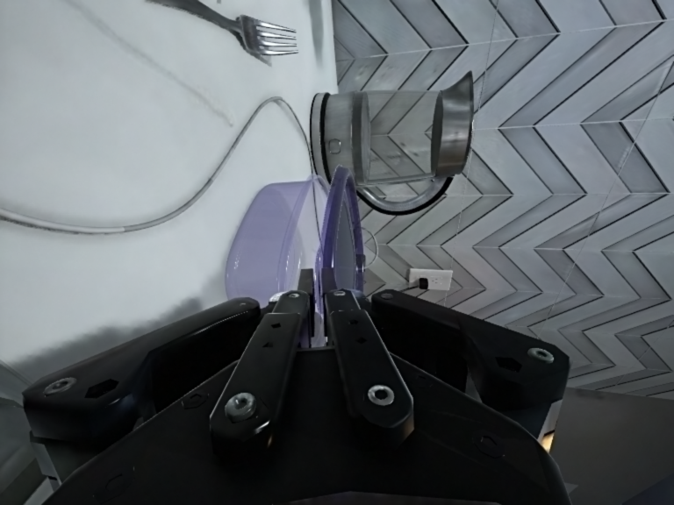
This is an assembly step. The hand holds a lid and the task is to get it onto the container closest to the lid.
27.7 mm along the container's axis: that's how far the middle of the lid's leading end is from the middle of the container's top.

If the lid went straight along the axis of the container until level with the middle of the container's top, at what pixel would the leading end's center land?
x=317, y=266
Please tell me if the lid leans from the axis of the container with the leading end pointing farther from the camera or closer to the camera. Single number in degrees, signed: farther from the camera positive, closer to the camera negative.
-1
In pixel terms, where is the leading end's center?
x=344, y=267
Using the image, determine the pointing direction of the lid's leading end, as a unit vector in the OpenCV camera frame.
[-0.98, 0.03, 0.20]
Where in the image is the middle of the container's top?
x=321, y=266
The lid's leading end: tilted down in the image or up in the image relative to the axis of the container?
Down
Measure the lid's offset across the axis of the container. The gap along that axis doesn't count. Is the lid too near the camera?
Yes
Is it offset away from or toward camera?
Toward
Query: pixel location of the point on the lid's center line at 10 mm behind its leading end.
x=354, y=267
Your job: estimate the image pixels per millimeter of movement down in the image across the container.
0.9
